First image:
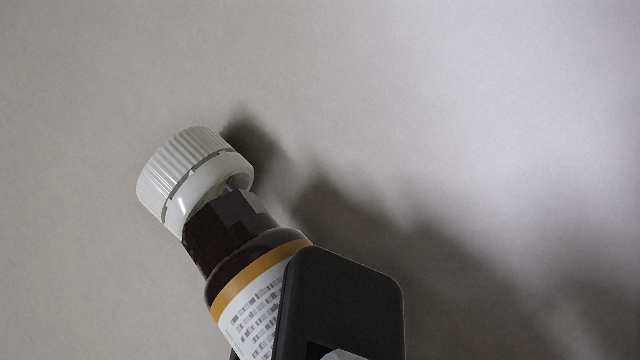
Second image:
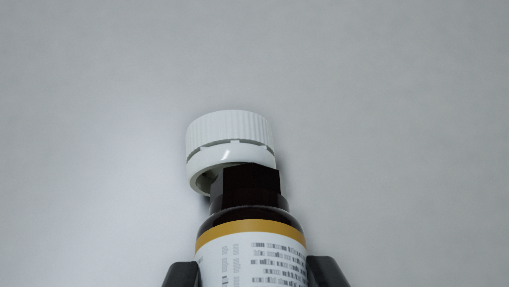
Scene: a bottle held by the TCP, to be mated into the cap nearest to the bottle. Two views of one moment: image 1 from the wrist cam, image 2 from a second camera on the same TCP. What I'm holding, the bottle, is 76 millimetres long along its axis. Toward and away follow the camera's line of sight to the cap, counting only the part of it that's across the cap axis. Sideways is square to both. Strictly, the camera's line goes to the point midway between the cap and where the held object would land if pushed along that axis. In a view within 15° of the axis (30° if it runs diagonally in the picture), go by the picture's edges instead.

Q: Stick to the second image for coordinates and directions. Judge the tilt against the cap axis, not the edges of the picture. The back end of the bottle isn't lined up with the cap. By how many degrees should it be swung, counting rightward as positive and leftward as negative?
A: +3°

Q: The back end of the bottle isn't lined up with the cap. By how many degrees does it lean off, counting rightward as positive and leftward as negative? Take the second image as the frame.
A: -3°

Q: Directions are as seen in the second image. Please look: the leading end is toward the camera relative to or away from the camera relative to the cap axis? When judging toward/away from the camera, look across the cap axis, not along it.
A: Toward

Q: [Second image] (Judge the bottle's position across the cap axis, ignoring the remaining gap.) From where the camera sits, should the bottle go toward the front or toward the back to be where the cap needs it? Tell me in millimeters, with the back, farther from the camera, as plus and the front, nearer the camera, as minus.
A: +6.5 mm

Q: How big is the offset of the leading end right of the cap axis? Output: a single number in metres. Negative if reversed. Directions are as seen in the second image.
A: 0.0039

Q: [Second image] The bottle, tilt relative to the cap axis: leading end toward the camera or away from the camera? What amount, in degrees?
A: Away, 10 degrees
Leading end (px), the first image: (217, 217)
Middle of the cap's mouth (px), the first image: (219, 204)
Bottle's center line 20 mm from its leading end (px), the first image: (272, 293)
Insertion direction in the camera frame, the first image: [-0.73, -0.63, 0.26]
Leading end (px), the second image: (248, 184)
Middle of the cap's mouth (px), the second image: (232, 181)
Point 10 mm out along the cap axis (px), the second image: (235, 218)
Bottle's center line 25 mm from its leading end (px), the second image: (252, 285)
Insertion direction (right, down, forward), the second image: [-0.09, -0.87, 0.48]
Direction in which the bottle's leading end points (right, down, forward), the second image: [-0.04, -0.77, 0.63]
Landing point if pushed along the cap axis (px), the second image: (247, 168)
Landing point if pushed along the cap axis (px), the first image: (203, 203)
